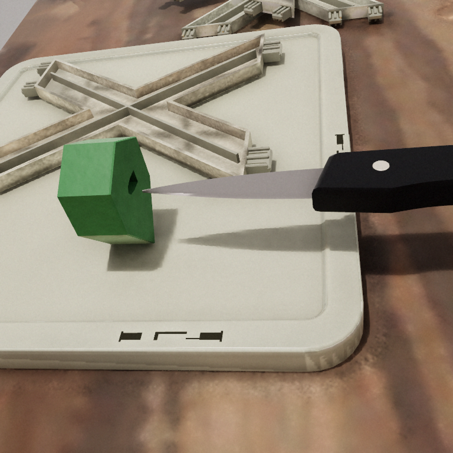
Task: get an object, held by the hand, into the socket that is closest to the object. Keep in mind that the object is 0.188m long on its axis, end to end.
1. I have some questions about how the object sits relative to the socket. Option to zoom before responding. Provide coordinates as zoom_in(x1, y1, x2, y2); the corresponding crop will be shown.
zoom_in(120, 130, 230, 240)
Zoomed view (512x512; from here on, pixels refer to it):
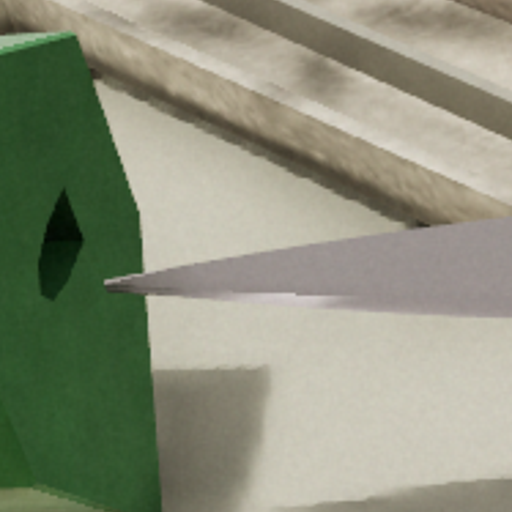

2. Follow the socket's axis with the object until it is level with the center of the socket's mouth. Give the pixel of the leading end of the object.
[61, 289]

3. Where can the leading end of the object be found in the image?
[106, 287]

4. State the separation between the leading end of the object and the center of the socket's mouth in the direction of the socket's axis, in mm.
4.0 mm

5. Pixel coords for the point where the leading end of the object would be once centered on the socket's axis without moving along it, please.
[102, 251]

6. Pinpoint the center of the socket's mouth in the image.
[57, 253]

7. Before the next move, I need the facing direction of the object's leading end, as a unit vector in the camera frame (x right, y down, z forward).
[-0.97, 0.02, 0.23]

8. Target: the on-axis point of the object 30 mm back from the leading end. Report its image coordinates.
[449, 273]
